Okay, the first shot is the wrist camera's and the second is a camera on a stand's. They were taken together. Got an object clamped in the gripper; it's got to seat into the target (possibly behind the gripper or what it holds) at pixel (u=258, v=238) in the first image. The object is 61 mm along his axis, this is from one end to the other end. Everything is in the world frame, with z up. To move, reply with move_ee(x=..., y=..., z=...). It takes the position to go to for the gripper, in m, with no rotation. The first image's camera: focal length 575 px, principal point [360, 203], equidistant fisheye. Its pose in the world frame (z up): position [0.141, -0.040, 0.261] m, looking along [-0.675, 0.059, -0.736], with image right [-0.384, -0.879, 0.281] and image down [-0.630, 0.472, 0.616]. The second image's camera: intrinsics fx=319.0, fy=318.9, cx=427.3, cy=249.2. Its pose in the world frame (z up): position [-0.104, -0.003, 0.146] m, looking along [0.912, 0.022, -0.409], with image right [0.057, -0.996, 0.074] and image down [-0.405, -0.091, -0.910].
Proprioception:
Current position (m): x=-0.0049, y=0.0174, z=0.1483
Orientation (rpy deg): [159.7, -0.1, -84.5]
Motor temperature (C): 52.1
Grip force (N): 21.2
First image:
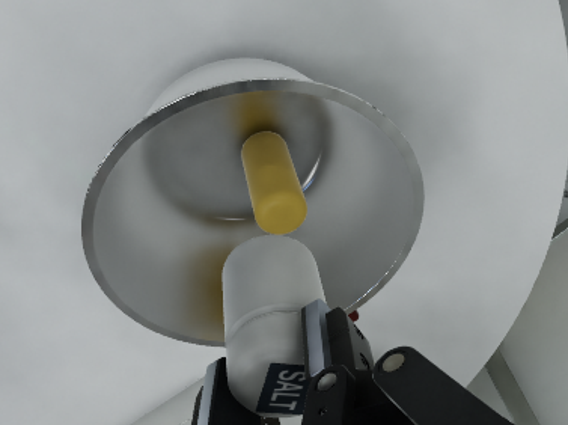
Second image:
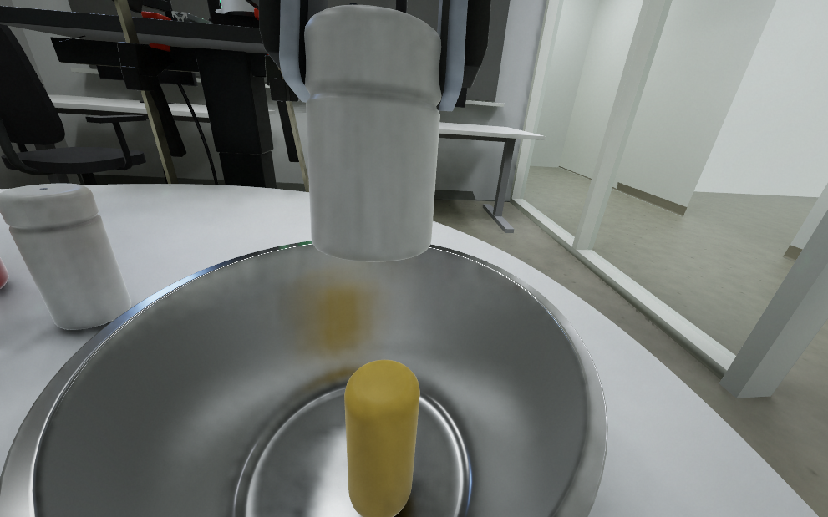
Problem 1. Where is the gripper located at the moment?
x=-0.0049, y=0.0174, z=0.1483

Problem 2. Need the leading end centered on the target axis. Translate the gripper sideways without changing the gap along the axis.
move_ee(x=-0.0109, y=0.0212, z=0.1483)

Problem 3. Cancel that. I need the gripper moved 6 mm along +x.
move_ee(x=0.0011, y=0.0174, z=0.1483)
